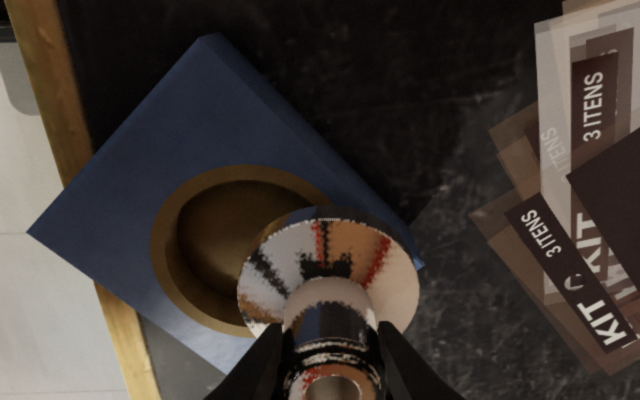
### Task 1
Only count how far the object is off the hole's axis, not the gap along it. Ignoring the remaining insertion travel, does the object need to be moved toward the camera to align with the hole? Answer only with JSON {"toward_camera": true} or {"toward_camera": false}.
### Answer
{"toward_camera": false}
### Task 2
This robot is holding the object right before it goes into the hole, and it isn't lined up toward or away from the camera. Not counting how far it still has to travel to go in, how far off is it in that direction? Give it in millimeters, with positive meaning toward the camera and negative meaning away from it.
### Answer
+5.3 mm
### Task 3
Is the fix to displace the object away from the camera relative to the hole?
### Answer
Yes
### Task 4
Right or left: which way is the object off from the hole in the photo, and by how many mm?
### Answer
Right, 26.4 mm
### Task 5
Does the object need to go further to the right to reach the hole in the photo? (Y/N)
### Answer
N
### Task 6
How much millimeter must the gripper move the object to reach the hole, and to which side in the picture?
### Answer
26.4 mm to the left
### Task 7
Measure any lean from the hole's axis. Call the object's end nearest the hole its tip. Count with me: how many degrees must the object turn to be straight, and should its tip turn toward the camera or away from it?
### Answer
2 degrees, away from the camera.
